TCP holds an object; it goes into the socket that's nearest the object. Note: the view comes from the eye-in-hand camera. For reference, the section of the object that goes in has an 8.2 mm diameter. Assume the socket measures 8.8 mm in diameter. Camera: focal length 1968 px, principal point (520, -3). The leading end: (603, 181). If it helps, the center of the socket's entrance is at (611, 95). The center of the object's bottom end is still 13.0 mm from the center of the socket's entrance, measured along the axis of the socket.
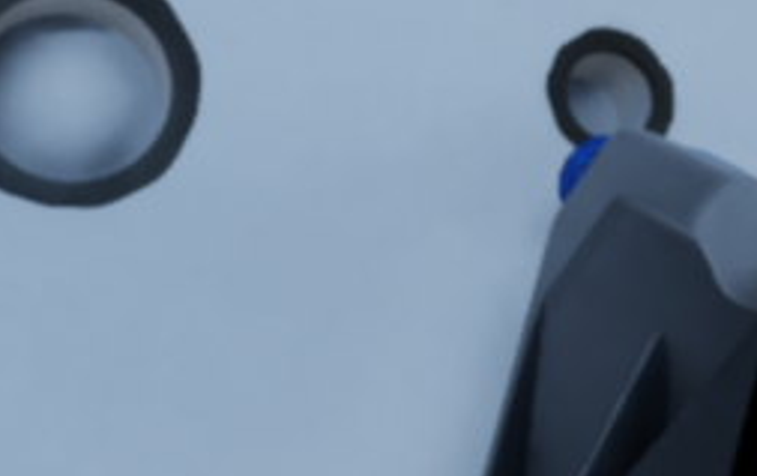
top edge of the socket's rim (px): (610, 49)
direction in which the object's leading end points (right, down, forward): [-0.22, -0.09, 0.97]
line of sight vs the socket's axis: 25°
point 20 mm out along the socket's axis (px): (694, 36)
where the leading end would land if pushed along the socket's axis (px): (554, 211)
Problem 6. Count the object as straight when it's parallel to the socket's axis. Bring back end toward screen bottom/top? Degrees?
Toward screen top, 23°
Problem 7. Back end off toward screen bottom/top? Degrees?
Toward screen bottom, 23°
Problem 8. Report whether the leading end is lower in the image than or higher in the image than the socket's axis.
lower
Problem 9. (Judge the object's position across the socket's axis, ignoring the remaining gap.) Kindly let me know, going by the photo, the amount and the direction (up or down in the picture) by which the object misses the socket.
Down, 11.3 mm
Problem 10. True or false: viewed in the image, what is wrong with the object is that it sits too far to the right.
False
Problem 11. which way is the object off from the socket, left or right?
left
